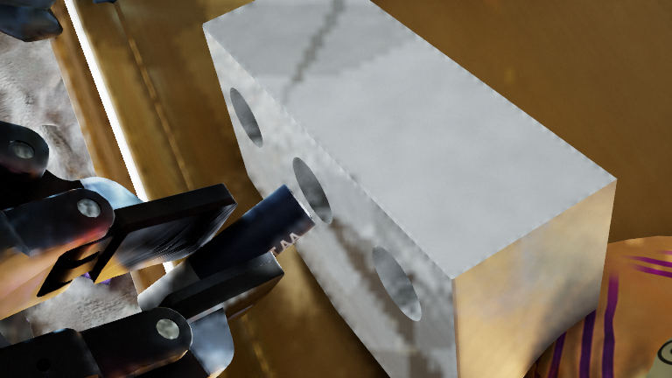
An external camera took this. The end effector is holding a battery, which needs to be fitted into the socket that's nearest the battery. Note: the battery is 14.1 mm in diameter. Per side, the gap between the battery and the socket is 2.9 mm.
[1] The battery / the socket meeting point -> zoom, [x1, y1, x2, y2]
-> [160, 128, 410, 378]
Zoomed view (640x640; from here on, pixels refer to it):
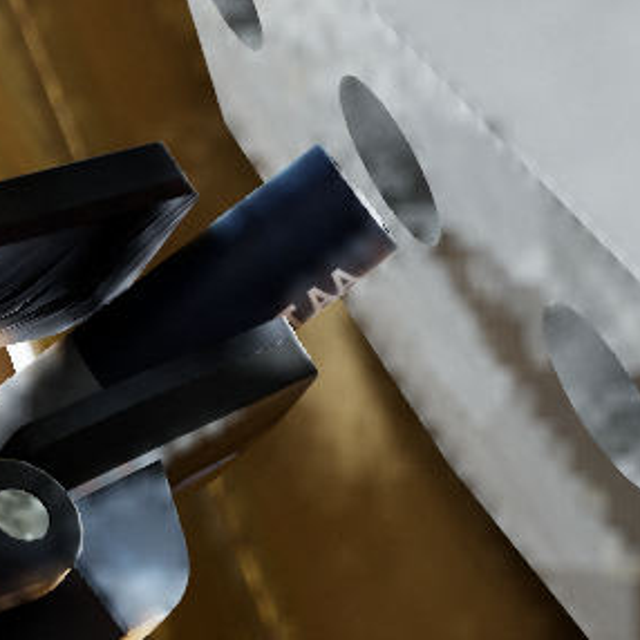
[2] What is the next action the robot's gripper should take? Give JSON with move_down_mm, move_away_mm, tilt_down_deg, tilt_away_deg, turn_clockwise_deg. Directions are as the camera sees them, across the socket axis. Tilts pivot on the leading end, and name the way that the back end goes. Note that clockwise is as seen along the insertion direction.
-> {"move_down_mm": -1.7, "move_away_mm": -1.6, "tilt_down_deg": -9, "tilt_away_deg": -16, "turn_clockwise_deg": 0}
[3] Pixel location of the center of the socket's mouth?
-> (388, 161)
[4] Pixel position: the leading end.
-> (361, 194)
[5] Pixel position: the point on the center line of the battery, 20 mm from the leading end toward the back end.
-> (209, 311)
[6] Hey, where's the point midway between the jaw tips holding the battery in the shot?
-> (199, 316)
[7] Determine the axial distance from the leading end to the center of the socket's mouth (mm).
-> 4
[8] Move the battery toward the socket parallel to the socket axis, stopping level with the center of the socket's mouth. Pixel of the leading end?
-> (392, 177)
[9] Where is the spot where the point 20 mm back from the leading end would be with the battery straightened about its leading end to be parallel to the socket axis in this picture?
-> (192, 285)
